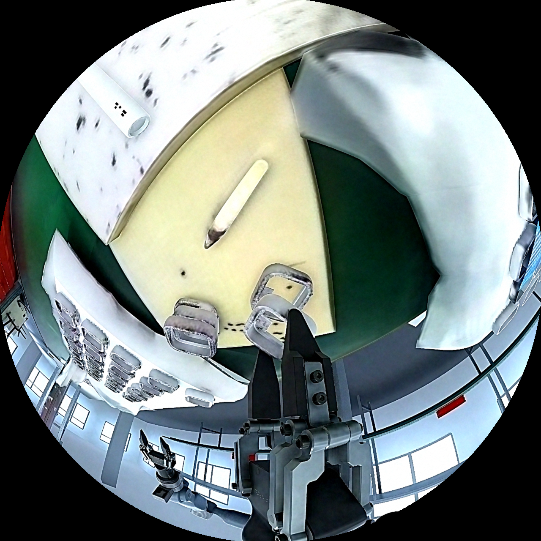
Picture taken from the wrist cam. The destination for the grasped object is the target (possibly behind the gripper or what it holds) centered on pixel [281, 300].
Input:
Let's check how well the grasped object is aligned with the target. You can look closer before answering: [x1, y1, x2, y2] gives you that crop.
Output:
[210, 230, 360, 380]
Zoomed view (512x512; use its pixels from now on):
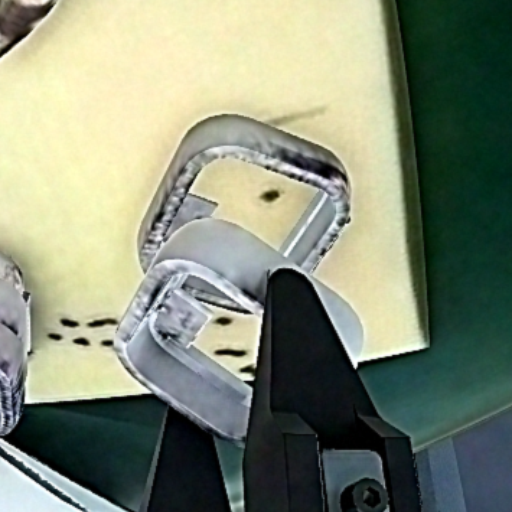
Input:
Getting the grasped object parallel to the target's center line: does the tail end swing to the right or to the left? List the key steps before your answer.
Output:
Leading end at (240, 327)
10 mm back along its center line: (217, 361)
If it were straight, that would be at (241, 366)
The difference has a component of 23.3 px to the left
At about 5.13 px/mm, that's 23.3 / 5.13 = 4.5 mm
Its tail end leans asin(4.5 / 10) = 27° that way, so its leading end points to the right
=> Right
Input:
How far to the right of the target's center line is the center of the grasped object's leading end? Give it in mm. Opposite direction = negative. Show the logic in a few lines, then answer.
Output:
Leading end at (240, 327), target at (242, 239)
Gap along the axis ≈ 25.6 mm
Pushed straight on, it lands at (238, 245)
Its miss has a component of 4.2 px to the left
Scale that way ≈ 4.26 px/mm
Offset = 4.2 / 4.26 = 1.0 mm
=> -1.0
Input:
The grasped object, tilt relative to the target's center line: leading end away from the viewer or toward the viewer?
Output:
Away
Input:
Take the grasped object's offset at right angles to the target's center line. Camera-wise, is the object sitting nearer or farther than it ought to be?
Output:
farther
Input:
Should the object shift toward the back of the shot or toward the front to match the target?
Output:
Toward the front
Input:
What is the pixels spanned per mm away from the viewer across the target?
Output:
3.2
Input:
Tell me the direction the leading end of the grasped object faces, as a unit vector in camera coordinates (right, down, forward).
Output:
[0.47, -0.46, 0.75]
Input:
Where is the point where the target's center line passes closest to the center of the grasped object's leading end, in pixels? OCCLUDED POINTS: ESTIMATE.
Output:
(244, 321)
